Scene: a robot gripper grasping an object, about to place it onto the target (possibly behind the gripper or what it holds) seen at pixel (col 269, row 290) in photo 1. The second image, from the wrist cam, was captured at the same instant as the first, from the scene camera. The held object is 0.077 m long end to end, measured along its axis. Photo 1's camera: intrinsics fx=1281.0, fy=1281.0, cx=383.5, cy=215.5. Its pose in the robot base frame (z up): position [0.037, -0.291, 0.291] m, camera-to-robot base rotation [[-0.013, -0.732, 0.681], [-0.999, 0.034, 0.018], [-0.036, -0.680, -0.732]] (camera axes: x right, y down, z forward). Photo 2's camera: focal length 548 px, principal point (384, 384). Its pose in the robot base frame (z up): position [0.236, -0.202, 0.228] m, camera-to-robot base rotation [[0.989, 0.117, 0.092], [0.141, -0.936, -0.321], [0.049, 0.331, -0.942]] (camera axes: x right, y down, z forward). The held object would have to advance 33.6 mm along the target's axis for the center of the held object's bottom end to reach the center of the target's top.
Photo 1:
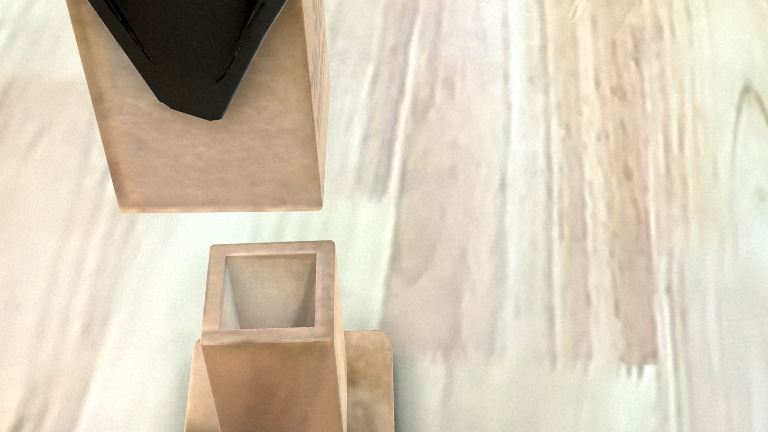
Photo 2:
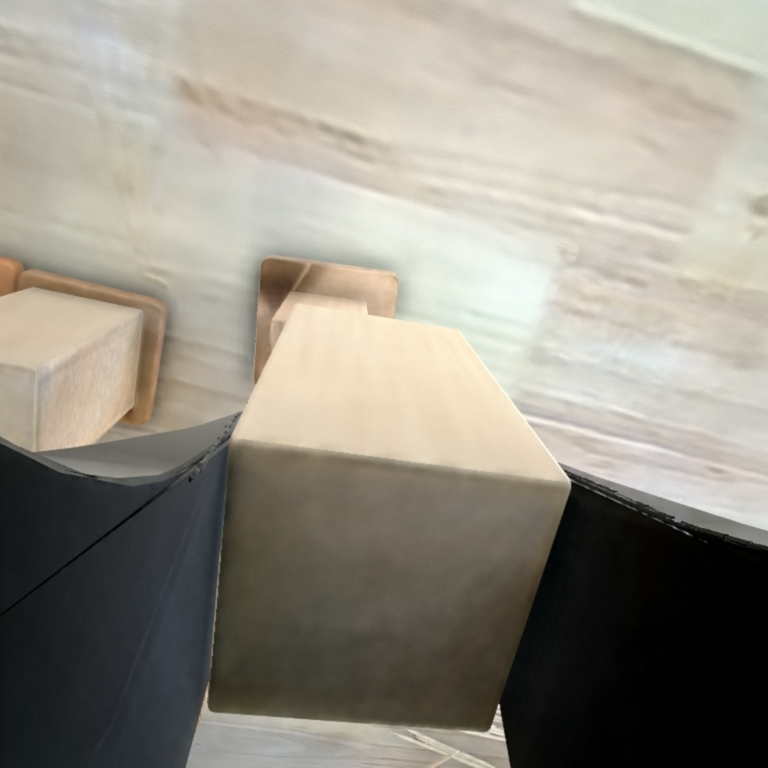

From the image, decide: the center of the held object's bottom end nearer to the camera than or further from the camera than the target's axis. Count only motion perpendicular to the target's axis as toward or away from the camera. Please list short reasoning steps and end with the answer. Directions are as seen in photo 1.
Photo 1: leading end at (230, 145), target at (269, 290)
Photo 2: leading end at (365, 395), target at (315, 371)
Let g be the gap along the axis, d the offset away from photo 1's camera, and s the offset to the right in photo 1
s ≈ -3.5 mm
In photo 1 it looks 33.5 mm out along the axis: 0.65 g + 0.76 d + 0.01 s = 33.5
In photo 2 it looks 14.0 mm across the axis (right is positive): 0.96 d + 0.28 s = 14.0
Solving: g = 33.3 mm, d = 15.6 mm
=> Further
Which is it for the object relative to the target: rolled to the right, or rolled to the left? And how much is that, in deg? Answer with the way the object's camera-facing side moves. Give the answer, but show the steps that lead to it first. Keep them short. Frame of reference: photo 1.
Across its leading end, its midline runs from (133, 146) to (327, 143)
Matched to the target, that would run from (132, 148) to (327, 142)
So it's rolled about 1° to the left
=> Left, 1°
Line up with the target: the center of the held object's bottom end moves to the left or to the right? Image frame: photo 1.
Right
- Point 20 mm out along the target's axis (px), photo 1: (260, 233)
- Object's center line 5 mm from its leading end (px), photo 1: (227, 128)
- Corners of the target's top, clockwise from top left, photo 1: (208, 242), (336, 237), (334, 341), (197, 346)
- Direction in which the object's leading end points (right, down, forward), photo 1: [0.03, 0.69, 0.73]
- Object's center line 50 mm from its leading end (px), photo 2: (371, 496)
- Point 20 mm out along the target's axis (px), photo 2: (311, 393)
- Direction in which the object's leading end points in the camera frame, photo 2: [-0.05, -0.34, 0.94]
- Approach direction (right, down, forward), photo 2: [-0.05, -0.33, 0.94]
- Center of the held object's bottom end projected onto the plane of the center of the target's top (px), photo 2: (363, 359)
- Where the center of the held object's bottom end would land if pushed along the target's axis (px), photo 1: (247, 244)
